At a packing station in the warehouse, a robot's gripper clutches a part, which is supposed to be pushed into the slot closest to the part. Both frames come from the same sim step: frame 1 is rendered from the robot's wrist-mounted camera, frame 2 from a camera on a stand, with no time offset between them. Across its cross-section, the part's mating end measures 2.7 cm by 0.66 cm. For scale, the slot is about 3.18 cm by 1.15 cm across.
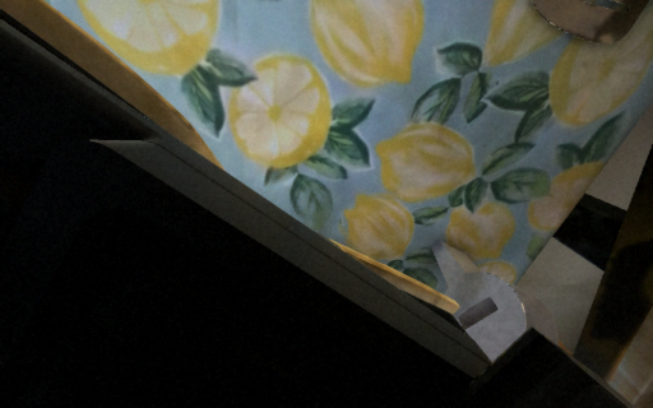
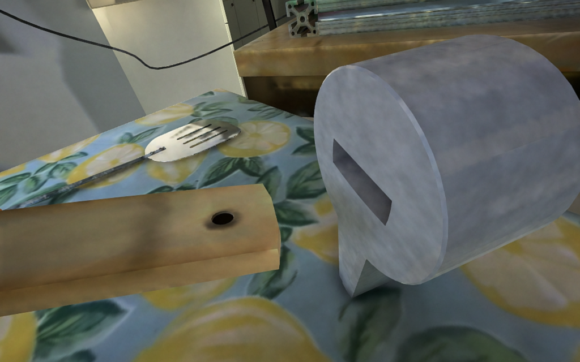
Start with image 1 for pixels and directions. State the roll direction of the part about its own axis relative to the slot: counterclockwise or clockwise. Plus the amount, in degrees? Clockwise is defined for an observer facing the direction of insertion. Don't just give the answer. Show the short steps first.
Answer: Across its leading end, its midline runs from (433, 325) to (458, 303)
Matched to the slot, that would run from (431, 322) to (460, 306)
So it's rolled about 11° counterclockwise
So: 11° counterclockwise

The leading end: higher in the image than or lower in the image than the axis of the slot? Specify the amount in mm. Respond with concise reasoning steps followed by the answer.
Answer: Leading end at (445, 315), slot at (476, 313)
Gap along the axis ≈ 28.3 mm
Pushed straight in, it lands at (471, 325)
Its miss has a component of 13.3 px down in the image
Scale that way ≈ 1.34 px/mm
Offset = 13.3 / 1.34 = 9.9 mm
So: 9.9 mm lower

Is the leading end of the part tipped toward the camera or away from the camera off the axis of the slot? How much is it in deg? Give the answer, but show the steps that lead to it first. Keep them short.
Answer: Leading end at (445, 315)
10 mm back along its center line: (438, 312)
If it were straight, that would be at (436, 311)
The difference has a component of 2.5 px toward the camera
At about 1.23 px/mm, that's 2.5 / 1.23 = 2.0 mm
Its tail end leans asin(2.0 / 10) = 12° that way, so its leading end points away from the camera
So: 12° away

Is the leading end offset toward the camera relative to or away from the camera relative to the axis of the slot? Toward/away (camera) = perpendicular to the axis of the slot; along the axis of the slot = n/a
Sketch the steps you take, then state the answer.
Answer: Image 1: leading end at (445, 315), slot at (476, 313)
Image 2: leading end at (276, 218), slot at (356, 179)
Let g be the gap along the axis, d the offset away from image 1's camera, and s the offset downward in image 1
s ≈ 9.9 mm
In image 1 it looks 17.1 mm out along the axis: 0.57 g + 0.82 d - 0.03 s = 17.1
In image 2 it looks 21.6 mm out along the axis: 0.91 g + 0.06 d - 0.42 s = 21.6
Solving: g = 28.2 mm, d = 1.6 mm
So: away
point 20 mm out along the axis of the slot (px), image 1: (458, 305)
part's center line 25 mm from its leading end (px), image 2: (170, 233)
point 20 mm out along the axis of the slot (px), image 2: (296, 200)
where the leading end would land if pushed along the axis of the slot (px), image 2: (375, 183)
